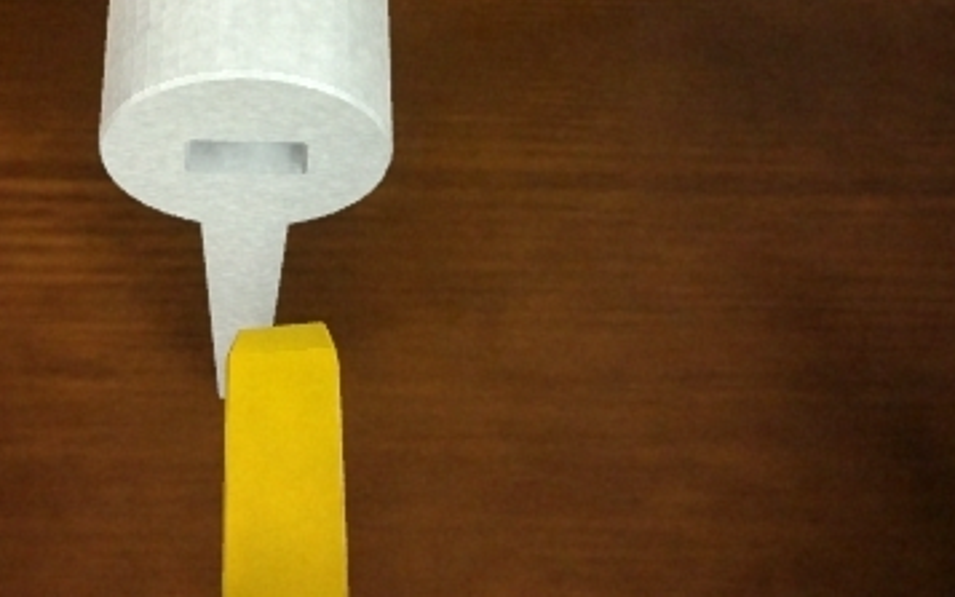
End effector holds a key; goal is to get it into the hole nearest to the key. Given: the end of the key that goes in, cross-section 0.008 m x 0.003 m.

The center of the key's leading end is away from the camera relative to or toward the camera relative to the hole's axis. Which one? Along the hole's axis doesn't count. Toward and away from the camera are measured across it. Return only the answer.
toward

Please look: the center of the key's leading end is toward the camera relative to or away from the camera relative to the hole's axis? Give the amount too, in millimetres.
7.3 mm toward

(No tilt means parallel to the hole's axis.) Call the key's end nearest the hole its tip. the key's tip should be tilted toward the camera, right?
yes

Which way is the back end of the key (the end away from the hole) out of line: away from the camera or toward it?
Toward it

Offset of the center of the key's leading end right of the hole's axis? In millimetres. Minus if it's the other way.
3.0

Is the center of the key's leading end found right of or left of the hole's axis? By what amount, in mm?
3.0 mm right

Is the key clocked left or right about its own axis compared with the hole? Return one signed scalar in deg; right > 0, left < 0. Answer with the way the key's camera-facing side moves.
-9.2

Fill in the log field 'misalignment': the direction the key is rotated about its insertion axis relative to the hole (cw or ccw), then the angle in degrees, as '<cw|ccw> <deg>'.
ccw 9.2
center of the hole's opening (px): (246, 157)
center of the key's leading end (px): (282, 328)
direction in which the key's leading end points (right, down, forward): [-0.03, -0.77, 0.64]
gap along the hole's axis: 19.0 mm
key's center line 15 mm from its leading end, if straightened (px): (280, 526)
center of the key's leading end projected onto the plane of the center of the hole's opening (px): (283, 111)
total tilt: 9.7°
